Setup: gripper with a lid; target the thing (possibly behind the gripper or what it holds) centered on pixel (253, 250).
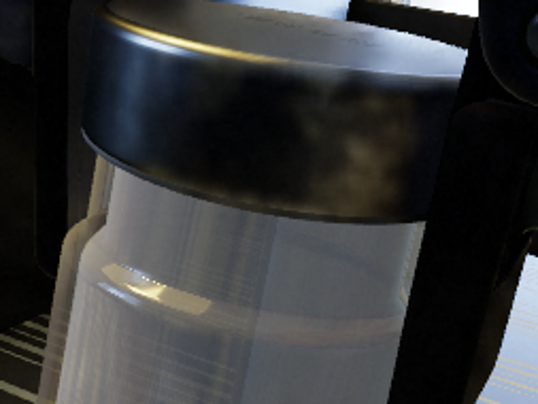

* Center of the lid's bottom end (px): (277, 149)
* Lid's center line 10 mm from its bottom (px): (292, 63)
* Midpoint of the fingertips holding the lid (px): (252, 331)
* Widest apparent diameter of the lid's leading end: 400 px
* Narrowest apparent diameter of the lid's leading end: 108 px
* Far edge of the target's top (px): (261, 212)
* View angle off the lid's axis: 74.8°
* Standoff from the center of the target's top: 12 mm
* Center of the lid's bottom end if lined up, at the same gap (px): (274, 148)
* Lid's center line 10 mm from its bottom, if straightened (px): (295, 63)
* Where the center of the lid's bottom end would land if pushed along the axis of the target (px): (257, 252)
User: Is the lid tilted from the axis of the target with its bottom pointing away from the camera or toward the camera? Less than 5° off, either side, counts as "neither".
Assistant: Away
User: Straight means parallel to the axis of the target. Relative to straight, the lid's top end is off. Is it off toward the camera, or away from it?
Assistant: toward
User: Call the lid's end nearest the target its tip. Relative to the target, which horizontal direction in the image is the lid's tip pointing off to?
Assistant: Right
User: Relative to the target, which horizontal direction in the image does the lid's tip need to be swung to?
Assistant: Left
